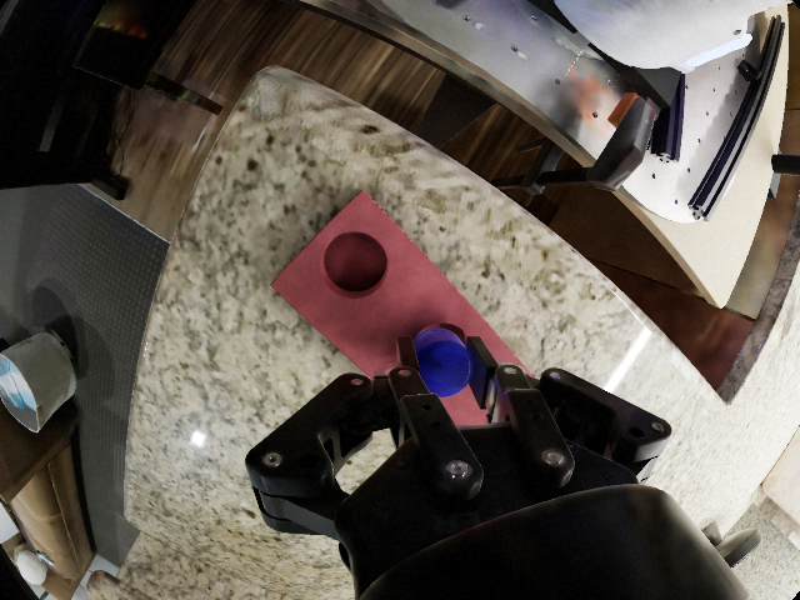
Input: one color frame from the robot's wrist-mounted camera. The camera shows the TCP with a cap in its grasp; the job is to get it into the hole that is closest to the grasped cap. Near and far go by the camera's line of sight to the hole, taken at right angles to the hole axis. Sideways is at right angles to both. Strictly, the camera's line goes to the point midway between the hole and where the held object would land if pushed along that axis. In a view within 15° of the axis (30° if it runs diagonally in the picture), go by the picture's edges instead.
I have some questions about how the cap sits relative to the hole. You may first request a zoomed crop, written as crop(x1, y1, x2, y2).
crop(370, 280, 500, 410)
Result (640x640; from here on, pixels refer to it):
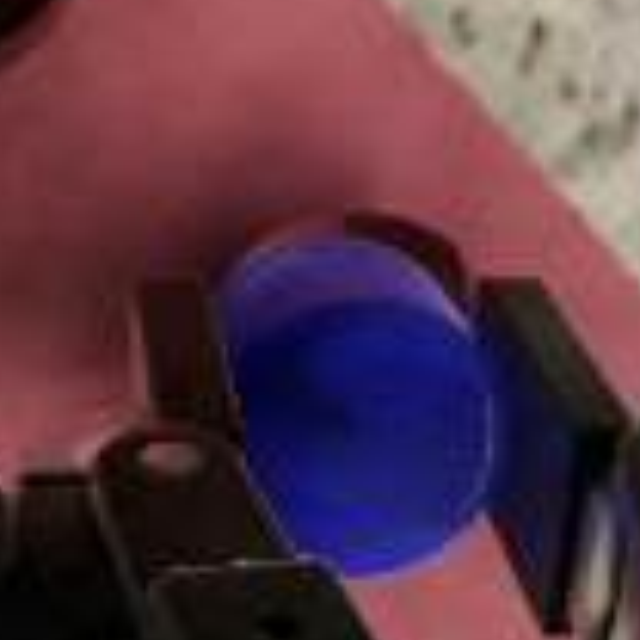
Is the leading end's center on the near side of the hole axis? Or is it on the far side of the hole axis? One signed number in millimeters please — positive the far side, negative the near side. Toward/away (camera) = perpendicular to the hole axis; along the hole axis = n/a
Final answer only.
-3.4
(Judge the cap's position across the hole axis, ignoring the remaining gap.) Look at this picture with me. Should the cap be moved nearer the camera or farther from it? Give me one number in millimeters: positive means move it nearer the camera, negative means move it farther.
-3.4 mm
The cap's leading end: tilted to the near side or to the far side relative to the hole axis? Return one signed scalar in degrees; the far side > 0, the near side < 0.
5
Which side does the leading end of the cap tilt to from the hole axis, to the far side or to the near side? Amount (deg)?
far side, 5°
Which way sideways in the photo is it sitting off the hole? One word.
left
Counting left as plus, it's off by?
3.1 mm
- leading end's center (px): (324, 370)
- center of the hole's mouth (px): (348, 355)
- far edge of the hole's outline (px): (397, 475)
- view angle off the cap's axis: 22°
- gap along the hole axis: 8.0 mm
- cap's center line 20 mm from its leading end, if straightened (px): (358, 457)
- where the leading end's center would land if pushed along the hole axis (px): (312, 340)
